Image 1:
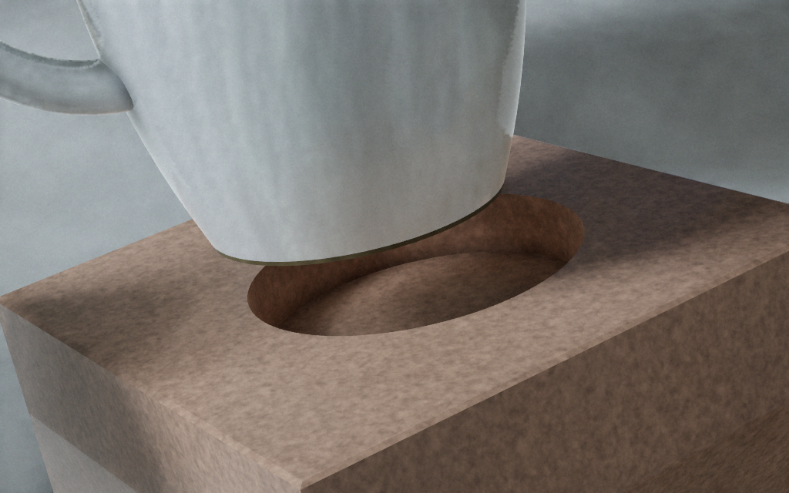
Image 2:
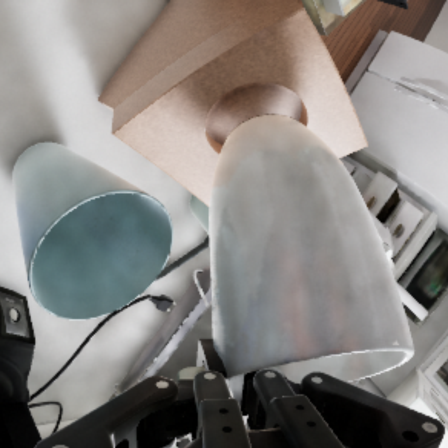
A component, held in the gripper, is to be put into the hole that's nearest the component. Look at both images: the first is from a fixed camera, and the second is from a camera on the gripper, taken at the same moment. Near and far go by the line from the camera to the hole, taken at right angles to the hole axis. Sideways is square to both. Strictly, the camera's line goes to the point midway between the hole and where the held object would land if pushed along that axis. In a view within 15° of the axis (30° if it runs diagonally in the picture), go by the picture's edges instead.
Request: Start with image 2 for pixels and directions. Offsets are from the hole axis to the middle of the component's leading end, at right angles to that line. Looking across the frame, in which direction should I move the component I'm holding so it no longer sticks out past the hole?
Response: To the left.

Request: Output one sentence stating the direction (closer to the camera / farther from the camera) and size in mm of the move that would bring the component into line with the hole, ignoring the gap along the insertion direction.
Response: Move it 10 mm closer to the camera.
